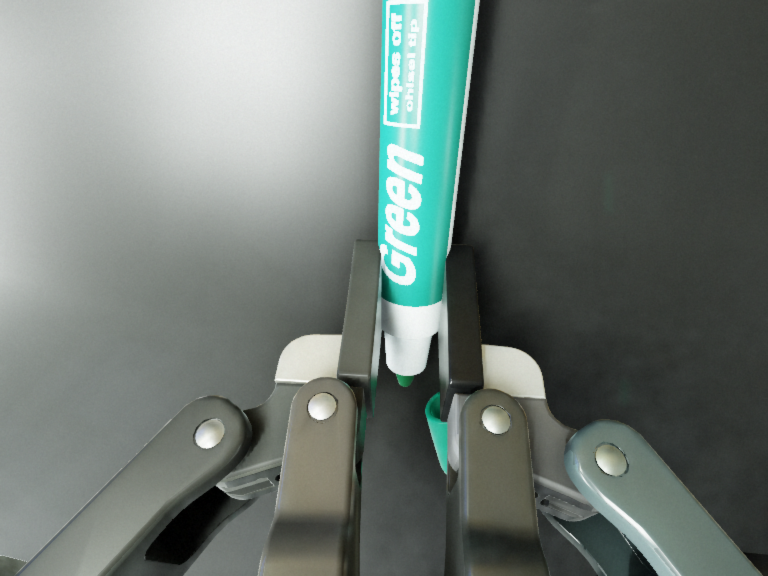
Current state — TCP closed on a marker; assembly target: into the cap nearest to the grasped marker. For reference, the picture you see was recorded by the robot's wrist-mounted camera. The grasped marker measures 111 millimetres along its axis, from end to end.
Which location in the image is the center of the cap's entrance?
[450, 403]
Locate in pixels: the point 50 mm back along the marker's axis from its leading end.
[415, 216]
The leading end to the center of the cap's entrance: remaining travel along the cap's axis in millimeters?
12.9 mm
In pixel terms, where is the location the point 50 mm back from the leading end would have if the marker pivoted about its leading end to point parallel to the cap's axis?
[334, 226]
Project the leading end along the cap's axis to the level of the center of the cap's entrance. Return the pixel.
[419, 417]
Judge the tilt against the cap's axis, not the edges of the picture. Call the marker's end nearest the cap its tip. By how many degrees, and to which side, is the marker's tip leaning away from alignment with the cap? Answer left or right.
22 degrees, left
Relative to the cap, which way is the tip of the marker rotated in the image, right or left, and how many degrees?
Left, 22 degrees
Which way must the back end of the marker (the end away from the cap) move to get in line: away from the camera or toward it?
Away from the camera
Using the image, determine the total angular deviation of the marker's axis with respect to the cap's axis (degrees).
24°
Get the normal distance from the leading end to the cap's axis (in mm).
10.0 mm
